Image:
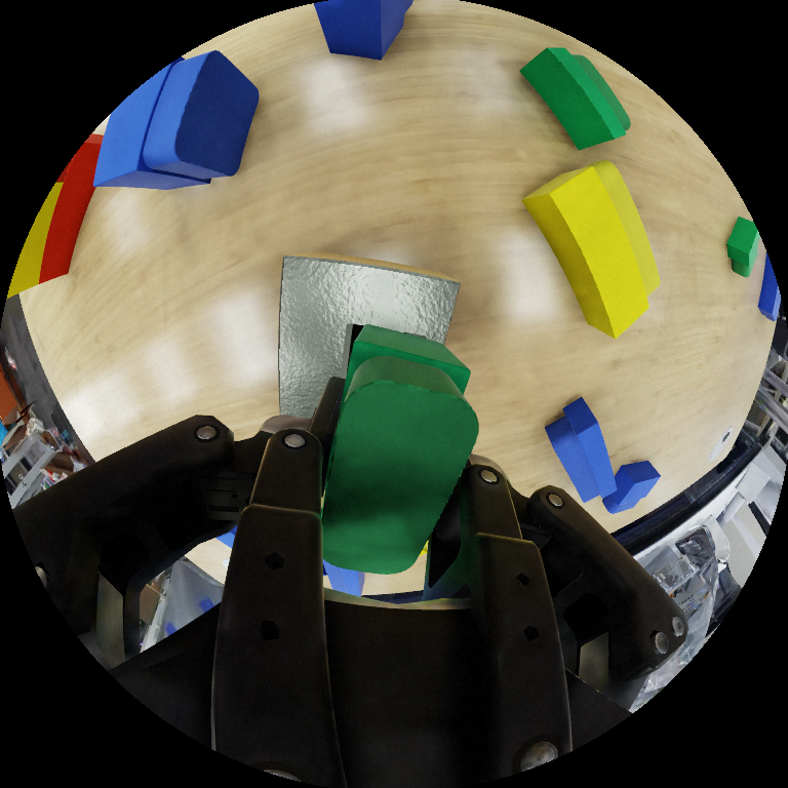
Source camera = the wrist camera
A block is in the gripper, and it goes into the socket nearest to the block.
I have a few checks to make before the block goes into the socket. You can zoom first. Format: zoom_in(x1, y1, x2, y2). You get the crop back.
zoom_in(200, 200, 580, 580)
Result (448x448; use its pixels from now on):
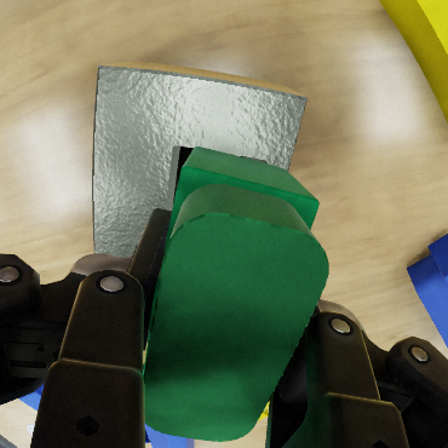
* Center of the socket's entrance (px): [206, 233]

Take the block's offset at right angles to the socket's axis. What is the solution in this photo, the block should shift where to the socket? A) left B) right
A

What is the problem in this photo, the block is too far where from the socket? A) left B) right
B
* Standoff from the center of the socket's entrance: 9.6 mm

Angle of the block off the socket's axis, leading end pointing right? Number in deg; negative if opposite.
0.3

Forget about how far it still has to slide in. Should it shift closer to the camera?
No

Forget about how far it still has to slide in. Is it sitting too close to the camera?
Yes

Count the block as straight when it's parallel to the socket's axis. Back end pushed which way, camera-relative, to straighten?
Away from the camera.
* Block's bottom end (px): [218, 244]

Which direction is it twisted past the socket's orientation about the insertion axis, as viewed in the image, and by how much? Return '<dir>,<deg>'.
clockwise,4.4

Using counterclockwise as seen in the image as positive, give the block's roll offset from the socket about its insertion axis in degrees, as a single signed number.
-4.4
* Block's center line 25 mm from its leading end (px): [218, 279]
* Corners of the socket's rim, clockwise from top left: [173, 145], [268, 160], [232, 300], [158, 290]
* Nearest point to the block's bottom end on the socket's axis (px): [205, 247]
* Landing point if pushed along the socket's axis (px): [218, 230]
